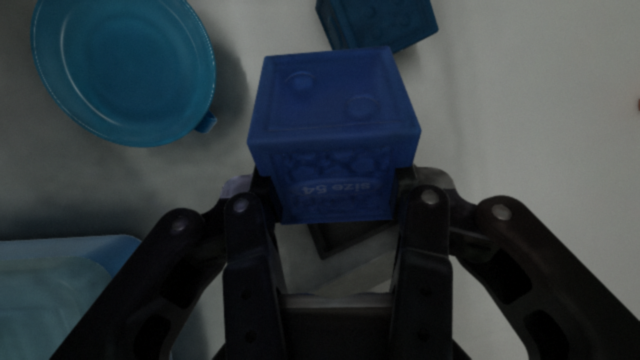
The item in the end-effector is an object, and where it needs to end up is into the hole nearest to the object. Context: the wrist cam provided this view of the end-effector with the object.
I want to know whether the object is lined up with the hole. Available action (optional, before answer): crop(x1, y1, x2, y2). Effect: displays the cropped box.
crop(230, 90, 500, 360)
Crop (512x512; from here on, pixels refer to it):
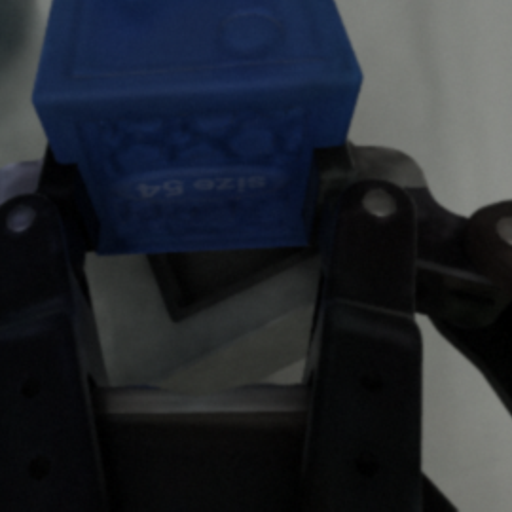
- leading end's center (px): (198, 166)
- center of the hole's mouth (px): (229, 192)
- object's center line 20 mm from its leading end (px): (195, 114)
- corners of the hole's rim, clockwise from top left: (124, 172), (269, 98), (365, 218), (179, 312)
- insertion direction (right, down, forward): [0.32, 0.59, 0.74]
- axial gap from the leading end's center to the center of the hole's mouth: 18.1 mm
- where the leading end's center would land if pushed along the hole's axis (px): (215, 202)
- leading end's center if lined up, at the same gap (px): (214, 155)
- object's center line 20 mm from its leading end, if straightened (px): (176, 117)

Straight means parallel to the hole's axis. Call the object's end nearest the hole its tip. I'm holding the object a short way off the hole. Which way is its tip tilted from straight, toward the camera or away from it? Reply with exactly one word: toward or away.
away

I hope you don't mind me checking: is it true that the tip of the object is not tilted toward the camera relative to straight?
Yes

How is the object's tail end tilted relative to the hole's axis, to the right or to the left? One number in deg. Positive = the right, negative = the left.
13

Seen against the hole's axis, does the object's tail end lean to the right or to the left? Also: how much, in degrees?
13 degrees right

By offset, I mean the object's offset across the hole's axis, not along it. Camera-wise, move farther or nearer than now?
Farther

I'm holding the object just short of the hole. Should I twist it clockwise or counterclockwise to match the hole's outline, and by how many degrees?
Counterclockwise, 19 degrees.

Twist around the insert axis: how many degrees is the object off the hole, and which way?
19°, clockwise

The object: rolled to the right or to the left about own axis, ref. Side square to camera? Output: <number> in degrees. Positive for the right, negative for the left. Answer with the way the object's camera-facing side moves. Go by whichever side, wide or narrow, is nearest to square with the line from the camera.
1
